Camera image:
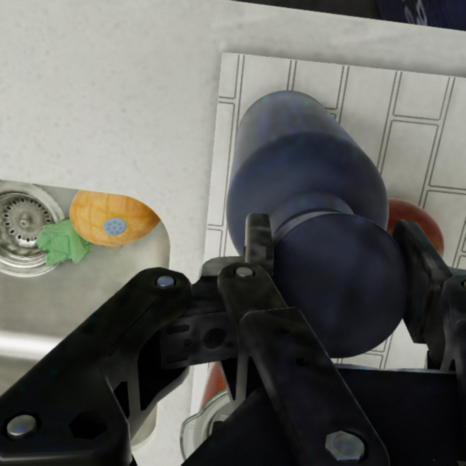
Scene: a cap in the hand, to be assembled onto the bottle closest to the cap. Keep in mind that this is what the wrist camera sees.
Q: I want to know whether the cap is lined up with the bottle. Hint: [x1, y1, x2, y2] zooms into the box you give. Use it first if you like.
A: [210, 160, 440, 390]
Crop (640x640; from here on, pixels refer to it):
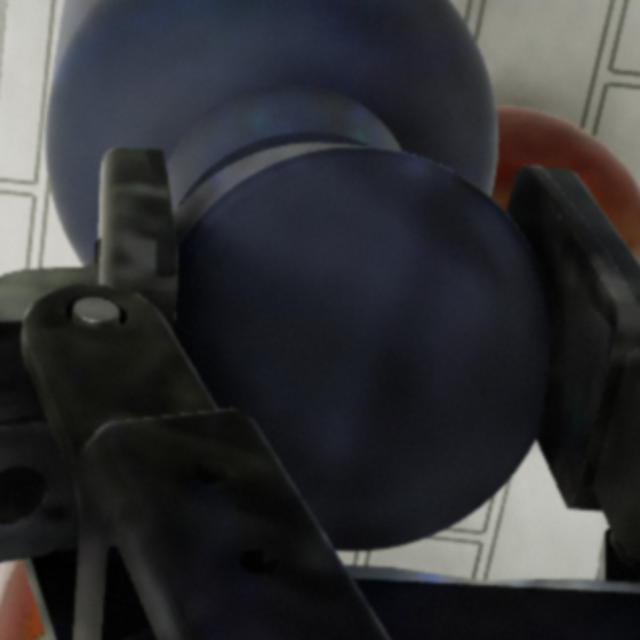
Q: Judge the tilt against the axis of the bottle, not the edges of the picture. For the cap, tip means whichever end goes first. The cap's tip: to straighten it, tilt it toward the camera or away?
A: Toward, by 16.8°.
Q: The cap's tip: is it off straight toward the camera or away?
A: Away, by 16.8°.
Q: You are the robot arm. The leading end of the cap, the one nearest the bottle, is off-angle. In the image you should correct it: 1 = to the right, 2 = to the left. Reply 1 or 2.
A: 1
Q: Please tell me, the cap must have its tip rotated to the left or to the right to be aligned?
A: To the right.
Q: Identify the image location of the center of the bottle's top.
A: (301, 263)
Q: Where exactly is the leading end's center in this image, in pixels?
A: (312, 317)
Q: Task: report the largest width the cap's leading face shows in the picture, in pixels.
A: 350 px
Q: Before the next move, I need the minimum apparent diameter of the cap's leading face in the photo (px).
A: 344 px
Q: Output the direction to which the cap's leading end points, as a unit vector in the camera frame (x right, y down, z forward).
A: [0.01, -0.06, 1.00]
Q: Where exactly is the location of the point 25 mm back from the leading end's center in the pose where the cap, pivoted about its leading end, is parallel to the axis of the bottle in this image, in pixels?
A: (341, 419)
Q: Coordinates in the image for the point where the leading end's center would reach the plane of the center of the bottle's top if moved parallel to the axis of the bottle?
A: (298, 266)
